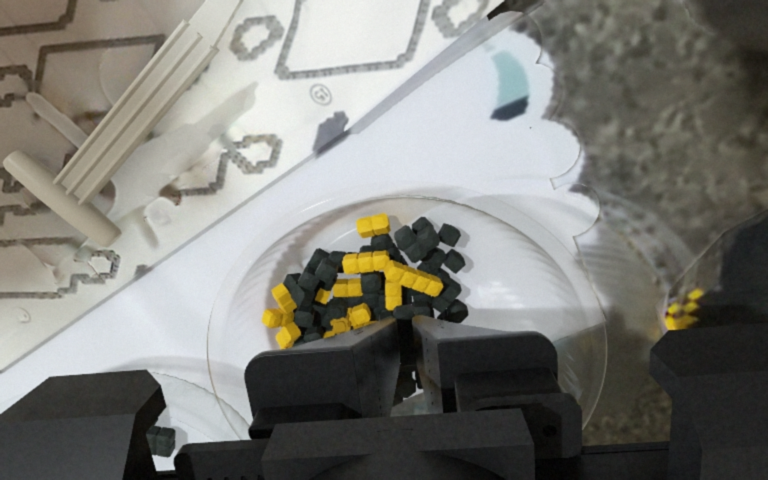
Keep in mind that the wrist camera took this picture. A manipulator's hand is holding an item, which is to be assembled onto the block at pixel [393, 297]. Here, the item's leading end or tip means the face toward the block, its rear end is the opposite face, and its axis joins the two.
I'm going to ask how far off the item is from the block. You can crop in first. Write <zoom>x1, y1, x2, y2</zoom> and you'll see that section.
<zoom>320, 250, 460, 390</zoom>
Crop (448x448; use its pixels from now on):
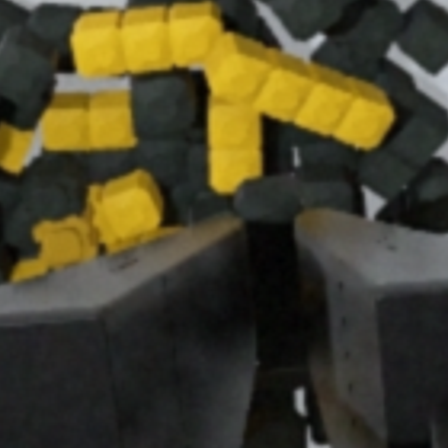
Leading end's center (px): [277, 261]
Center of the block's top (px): [235, 152]
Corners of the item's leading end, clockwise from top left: [233, 179], [300, 172], [320, 341], [255, 347]
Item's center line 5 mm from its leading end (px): [277, 277]
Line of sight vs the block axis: 29 deg
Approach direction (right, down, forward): [0.04, -0.38, 0.93]
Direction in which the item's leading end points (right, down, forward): [0.05, -0.21, 0.98]
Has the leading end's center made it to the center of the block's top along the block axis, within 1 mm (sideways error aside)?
No
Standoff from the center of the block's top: 29.1 mm
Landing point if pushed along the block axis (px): [275, 150]
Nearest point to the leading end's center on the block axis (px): [231, 263]
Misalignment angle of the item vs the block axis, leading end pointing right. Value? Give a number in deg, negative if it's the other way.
+1
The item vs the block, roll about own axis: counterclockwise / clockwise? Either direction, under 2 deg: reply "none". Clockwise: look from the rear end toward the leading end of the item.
Counterclockwise
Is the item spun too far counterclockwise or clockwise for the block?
Counterclockwise
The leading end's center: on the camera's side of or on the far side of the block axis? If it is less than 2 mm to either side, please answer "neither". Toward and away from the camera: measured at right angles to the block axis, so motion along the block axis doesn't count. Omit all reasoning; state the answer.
neither
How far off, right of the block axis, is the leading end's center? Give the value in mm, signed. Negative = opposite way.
+5.9
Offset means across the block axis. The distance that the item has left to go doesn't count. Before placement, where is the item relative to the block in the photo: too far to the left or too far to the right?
It's too far to the right.
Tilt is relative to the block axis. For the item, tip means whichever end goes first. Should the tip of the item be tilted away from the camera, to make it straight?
No
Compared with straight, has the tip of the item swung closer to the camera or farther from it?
farther
